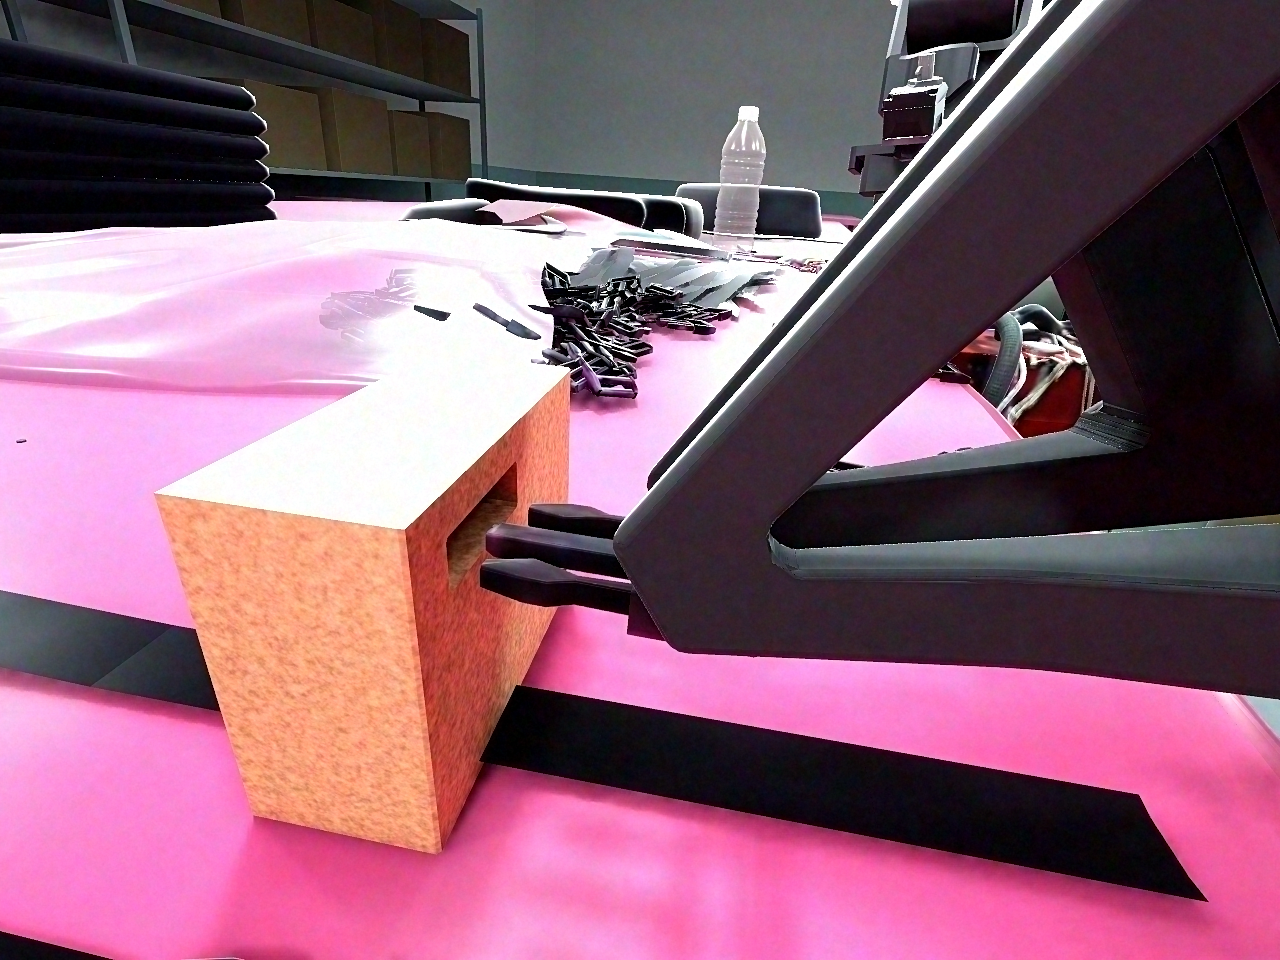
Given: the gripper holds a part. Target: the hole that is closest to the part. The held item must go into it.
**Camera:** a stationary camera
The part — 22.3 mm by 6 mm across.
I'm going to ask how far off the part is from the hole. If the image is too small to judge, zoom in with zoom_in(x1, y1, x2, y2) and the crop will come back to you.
zoom_in(330, 370, 650, 690)
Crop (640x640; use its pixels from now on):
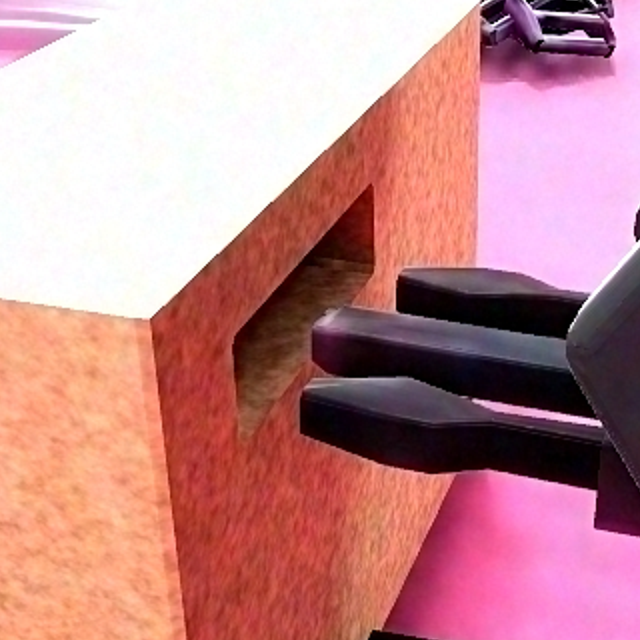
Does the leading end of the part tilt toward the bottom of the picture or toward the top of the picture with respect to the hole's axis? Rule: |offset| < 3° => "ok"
ok
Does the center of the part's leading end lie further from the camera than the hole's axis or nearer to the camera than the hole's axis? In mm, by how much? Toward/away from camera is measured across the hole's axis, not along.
nearer, 6 mm
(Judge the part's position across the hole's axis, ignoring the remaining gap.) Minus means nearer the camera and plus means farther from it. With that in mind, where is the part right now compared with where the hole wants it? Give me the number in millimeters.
-6 mm
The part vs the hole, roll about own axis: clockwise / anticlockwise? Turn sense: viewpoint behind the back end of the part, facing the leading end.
clockwise
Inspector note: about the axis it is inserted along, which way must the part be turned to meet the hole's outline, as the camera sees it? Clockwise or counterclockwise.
counterclockwise
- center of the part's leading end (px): (320, 336)
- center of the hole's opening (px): (314, 300)
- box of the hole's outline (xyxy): [231, 179, 375, 449]
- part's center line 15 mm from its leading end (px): (547, 374)
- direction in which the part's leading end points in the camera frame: [-0.98, -0.15, 0.12]
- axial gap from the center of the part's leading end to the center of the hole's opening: 3 mm
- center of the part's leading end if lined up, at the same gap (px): (354, 306)
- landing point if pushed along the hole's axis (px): (276, 329)
